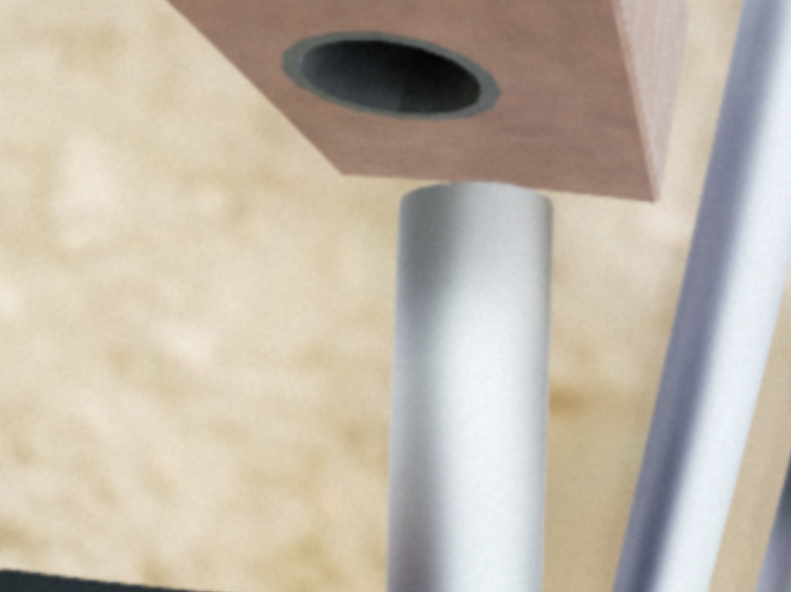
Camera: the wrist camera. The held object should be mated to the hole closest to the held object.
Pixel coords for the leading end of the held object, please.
[476, 204]
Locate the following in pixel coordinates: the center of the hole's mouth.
[390, 79]
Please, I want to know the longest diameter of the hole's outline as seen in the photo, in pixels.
185 px
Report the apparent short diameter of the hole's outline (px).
68 px
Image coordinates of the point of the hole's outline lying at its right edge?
[482, 94]
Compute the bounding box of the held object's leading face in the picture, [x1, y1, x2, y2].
[398, 181, 554, 225]
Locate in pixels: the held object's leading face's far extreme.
[469, 225]
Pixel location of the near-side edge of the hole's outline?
[393, 42]
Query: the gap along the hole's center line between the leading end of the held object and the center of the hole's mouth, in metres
0.0084 m
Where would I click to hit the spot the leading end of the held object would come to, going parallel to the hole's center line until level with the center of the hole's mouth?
[495, 104]
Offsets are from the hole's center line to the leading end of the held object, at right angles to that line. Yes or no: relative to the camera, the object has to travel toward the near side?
Yes
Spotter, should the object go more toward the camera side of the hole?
Yes
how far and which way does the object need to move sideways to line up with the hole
8.0 mm left
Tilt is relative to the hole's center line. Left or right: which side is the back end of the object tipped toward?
Right
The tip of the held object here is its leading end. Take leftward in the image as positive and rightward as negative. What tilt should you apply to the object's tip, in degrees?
-7.7°
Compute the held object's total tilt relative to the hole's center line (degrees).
7.8 deg
